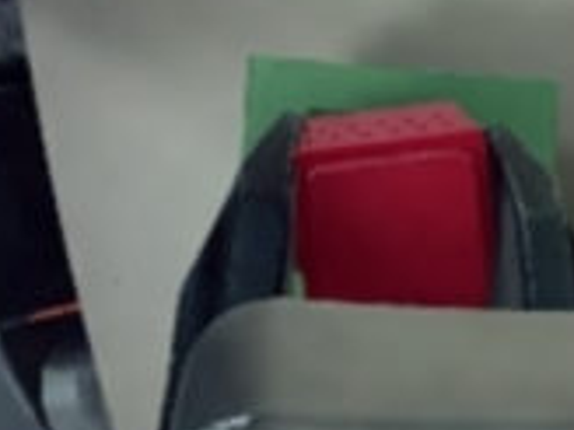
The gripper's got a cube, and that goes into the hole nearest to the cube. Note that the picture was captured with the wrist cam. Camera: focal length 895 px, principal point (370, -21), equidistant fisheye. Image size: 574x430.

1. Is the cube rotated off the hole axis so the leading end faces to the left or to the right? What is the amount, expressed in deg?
right, 4 deg

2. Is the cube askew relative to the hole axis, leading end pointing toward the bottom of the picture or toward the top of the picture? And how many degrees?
up, 12 deg

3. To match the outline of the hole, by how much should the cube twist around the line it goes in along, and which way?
Clockwise, 12°.

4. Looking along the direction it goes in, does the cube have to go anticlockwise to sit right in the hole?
No

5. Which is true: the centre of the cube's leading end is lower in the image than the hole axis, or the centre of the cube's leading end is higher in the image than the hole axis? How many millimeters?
higher, 2.0 mm

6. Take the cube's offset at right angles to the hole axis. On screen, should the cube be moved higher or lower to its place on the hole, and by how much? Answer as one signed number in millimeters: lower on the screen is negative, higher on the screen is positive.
-2.0 mm
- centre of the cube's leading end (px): (384, 187)
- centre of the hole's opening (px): (384, 196)
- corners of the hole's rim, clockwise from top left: (307, 107), (471, 120), (460, 283), (293, 273)
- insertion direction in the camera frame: [-0.10, 0.23, 0.97]
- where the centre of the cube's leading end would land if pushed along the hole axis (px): (381, 187)
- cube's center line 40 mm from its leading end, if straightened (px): (413, 187)
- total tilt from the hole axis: 13 deg
